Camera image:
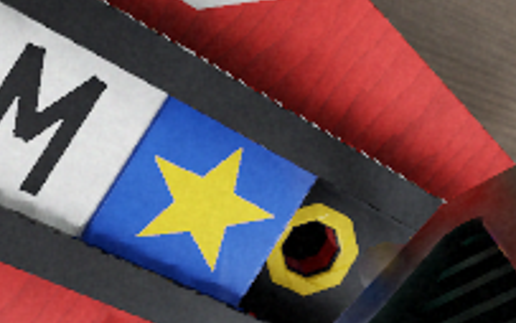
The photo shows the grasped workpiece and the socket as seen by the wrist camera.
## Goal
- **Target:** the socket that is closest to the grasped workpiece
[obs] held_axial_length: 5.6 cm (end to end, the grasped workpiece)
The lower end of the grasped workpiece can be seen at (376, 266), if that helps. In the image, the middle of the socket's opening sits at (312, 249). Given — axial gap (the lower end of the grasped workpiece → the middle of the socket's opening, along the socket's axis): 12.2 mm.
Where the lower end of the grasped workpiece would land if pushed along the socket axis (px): (358, 247)
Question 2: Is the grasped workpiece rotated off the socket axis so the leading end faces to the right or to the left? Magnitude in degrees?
Can't tell exactly from this view: probably between 31° left and 5° right. I'd look again from closer, or from another side.
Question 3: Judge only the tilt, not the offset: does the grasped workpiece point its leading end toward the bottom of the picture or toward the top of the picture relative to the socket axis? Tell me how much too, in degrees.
Hard to tell from this view: probably between 9° up and 27° down. A closer look or another angle would help.
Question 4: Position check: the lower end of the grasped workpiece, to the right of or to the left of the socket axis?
Right
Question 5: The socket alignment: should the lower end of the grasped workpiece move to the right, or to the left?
Left
